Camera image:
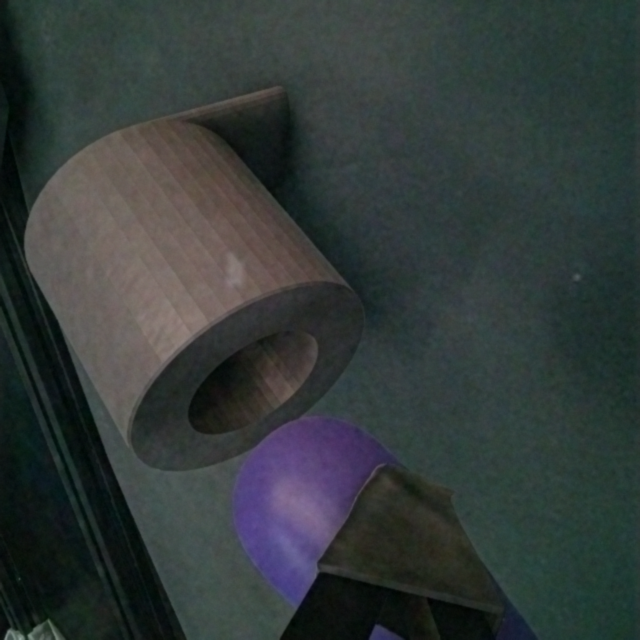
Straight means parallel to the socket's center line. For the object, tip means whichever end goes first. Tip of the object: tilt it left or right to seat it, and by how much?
Right by 10°
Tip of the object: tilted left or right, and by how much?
Left by 10°
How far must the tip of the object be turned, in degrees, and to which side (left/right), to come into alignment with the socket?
10 degrees, right
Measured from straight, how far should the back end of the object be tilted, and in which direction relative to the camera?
5°, toward the camera
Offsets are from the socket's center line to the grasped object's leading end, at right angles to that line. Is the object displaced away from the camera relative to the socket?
No
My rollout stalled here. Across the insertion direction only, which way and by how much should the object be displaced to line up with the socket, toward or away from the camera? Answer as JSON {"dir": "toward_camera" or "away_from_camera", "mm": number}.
{"dir": "away_from_camera", "mm": 17.7}
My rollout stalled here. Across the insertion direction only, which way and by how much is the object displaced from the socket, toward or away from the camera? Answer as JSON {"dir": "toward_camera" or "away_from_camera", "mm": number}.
{"dir": "toward_camera", "mm": 17.7}
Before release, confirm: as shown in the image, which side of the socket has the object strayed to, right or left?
Left
